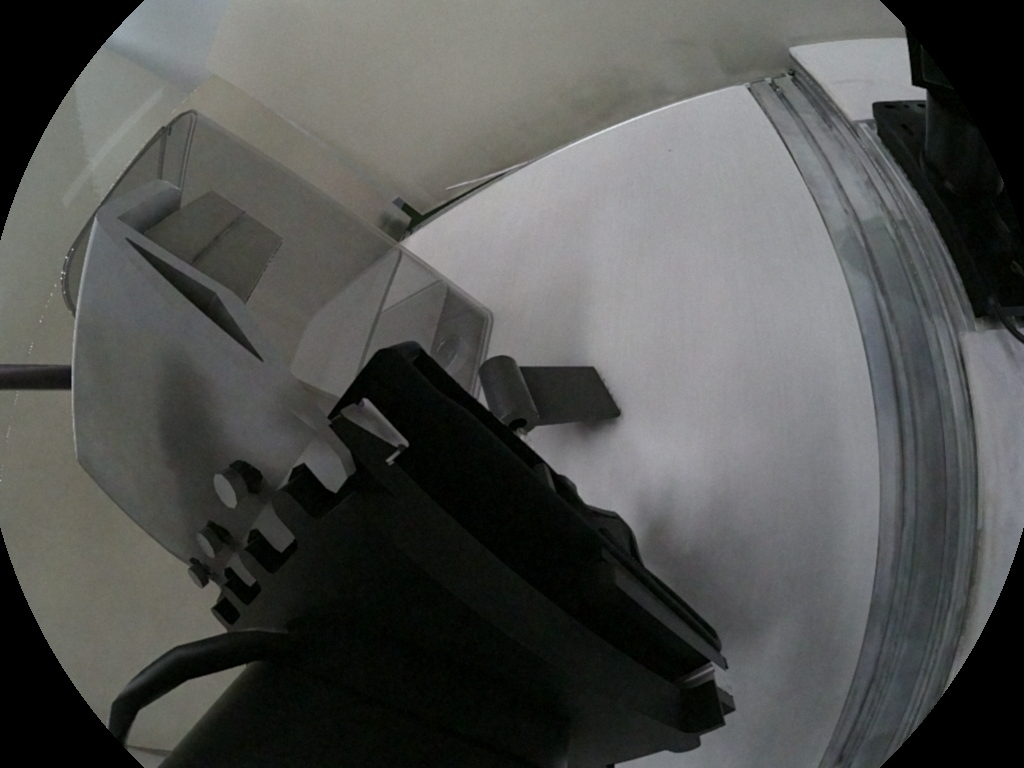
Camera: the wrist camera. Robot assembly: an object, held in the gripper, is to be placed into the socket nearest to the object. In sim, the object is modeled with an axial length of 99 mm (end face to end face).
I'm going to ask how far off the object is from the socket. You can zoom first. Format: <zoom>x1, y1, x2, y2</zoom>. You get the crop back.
<zoom>470, 370, 570, 470</zoom>
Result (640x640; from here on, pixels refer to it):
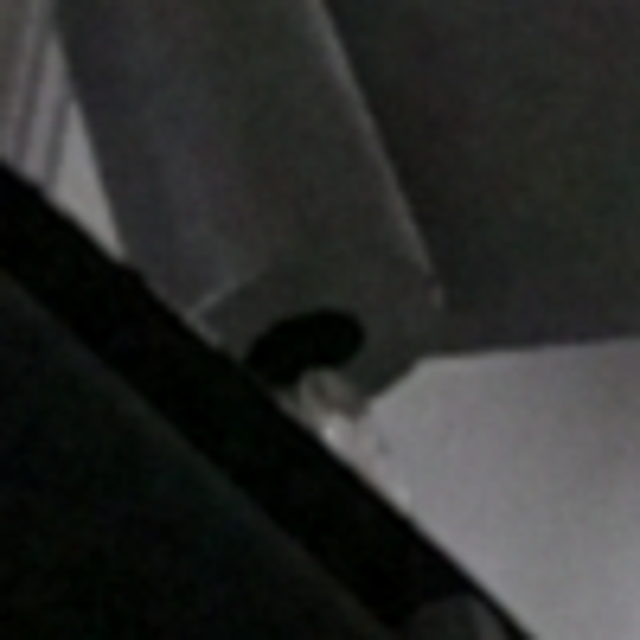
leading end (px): (316, 377)
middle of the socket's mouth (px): (304, 349)
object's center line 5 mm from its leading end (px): (333, 422)
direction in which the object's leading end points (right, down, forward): [-0.26, -0.62, 0.74]
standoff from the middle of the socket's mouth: 8.1 mm
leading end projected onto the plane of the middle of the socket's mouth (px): (288, 299)

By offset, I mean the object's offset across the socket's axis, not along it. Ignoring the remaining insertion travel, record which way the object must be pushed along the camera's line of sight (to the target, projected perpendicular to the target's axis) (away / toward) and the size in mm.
Away, 7.7 mm

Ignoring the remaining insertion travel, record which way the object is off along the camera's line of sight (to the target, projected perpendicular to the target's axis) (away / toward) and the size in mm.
Toward, 7.7 mm

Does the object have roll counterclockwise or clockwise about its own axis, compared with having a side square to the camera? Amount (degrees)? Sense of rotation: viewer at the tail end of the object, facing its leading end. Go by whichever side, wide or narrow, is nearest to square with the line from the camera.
Can't tell exactly from this view: probably between 49° clockwise and 13° clockwise. A closer look or another angle would help.

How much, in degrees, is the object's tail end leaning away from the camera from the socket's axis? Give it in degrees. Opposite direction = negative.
-7
